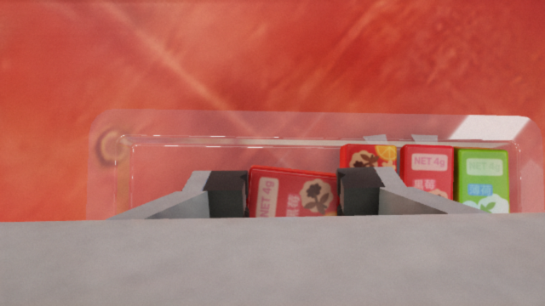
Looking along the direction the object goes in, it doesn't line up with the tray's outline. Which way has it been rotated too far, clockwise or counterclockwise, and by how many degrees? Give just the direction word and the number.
clockwise 5
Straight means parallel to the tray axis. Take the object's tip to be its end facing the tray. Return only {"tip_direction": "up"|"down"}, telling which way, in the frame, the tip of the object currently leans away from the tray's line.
{"tip_direction": "up"}
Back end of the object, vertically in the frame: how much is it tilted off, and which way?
11°, down
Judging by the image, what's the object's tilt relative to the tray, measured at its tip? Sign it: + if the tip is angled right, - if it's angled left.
5°
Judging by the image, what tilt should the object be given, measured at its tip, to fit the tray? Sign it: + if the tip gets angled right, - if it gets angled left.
-5°
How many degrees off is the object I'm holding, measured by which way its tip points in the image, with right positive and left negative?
5°
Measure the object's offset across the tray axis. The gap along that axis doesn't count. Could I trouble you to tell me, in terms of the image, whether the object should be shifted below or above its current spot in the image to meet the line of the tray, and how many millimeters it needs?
Above, 3 mm
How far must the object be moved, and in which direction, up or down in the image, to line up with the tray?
3 mm up
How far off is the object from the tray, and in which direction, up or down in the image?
3 mm down
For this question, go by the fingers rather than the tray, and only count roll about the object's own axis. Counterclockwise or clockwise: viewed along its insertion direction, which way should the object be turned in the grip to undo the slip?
It should be turned counterclockwise in the grip.
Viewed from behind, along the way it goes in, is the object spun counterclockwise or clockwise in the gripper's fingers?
clockwise
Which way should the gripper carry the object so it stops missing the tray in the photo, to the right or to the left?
It should carry it to the right.
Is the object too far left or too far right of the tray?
left
